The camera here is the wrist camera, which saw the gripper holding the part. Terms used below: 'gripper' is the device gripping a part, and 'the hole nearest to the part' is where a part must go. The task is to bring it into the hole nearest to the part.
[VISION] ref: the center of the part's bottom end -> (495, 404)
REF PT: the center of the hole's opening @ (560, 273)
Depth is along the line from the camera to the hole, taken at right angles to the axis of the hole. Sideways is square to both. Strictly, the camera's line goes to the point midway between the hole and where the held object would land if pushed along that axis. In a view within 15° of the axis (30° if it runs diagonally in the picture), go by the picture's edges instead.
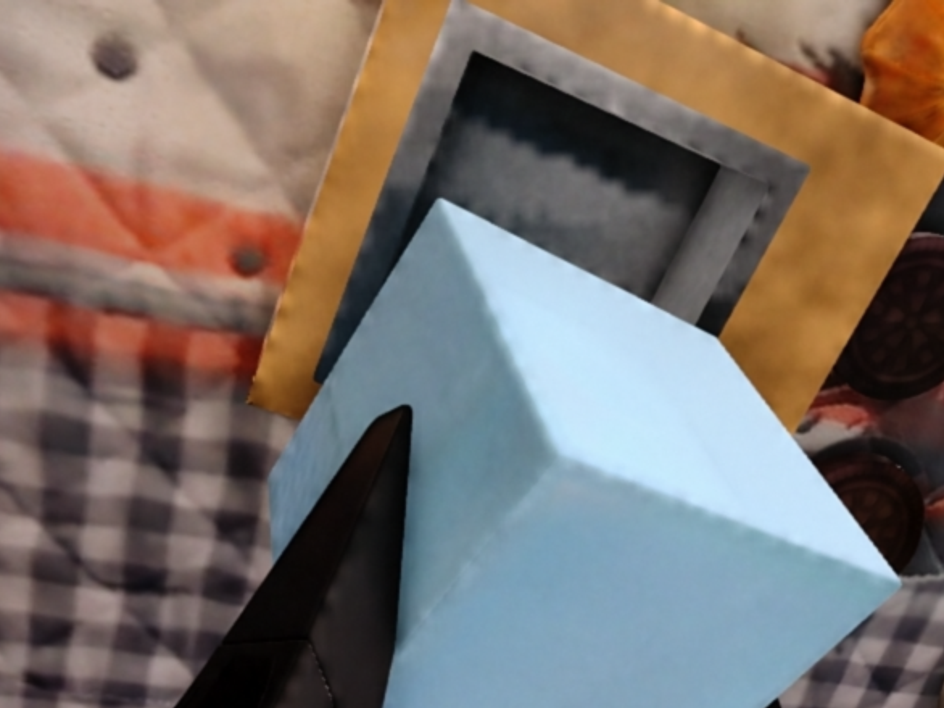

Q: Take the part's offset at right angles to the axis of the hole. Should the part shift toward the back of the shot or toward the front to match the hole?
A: Toward the front

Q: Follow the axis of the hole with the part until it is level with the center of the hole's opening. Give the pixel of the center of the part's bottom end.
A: (484, 373)

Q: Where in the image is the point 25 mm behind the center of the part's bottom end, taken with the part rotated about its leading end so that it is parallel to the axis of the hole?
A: (518, 470)

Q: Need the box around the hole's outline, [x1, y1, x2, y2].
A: [351, 46, 769, 455]

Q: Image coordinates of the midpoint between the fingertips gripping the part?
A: (553, 471)

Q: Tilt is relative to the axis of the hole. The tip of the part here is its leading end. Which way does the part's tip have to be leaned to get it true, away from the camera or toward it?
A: Away

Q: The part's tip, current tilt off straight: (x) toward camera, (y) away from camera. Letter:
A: x

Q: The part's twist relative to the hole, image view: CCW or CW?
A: CW

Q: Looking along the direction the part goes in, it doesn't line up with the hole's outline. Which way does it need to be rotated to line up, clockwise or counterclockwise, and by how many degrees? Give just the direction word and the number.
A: counterclockwise 8
